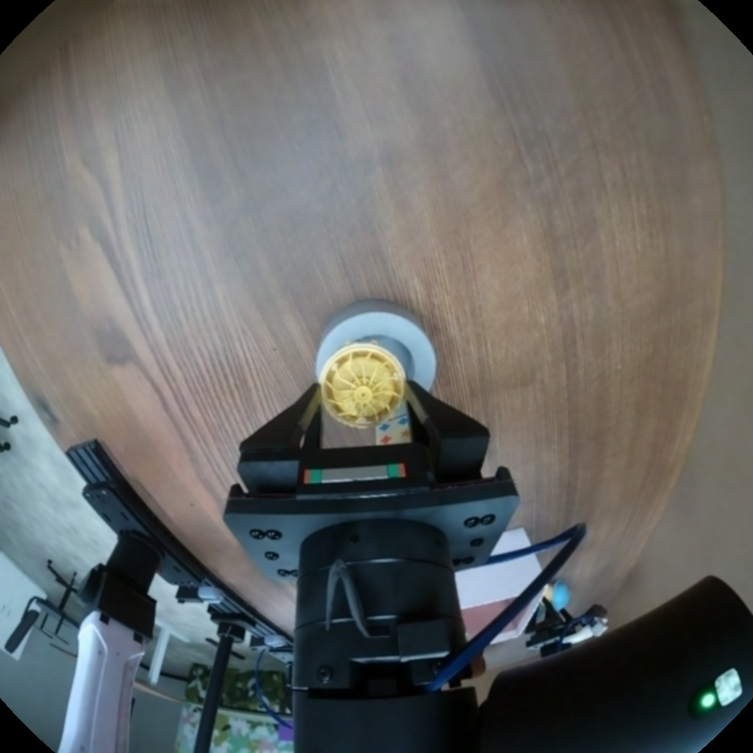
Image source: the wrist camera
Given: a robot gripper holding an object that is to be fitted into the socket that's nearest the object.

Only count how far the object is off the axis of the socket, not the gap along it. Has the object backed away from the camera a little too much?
No

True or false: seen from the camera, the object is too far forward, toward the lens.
True

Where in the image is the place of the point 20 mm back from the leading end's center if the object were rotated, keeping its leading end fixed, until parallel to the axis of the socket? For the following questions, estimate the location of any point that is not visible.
[363, 392]

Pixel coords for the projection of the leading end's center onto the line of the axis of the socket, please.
[377, 377]

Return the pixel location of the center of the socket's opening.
[376, 371]

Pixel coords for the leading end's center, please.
[362, 377]

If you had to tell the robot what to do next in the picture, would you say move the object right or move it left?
I'd say move it right.

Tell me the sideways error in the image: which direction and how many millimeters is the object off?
Left, 9.2 mm

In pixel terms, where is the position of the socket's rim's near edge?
[374, 334]

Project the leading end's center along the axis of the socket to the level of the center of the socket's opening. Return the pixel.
[362, 370]

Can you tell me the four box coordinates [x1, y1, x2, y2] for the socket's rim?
[337, 334, 415, 404]

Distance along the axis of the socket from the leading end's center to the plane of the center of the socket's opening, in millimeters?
9.0 mm

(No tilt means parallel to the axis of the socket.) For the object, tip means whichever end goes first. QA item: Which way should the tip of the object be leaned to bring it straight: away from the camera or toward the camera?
The tip should be leaned 12° toward the camera.

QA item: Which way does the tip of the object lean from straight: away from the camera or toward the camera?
The tip leans 12° away from the camera.

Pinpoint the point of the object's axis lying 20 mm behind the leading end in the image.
[363, 386]

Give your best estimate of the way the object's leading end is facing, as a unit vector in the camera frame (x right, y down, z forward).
[-0.05, -0.26, 0.96]
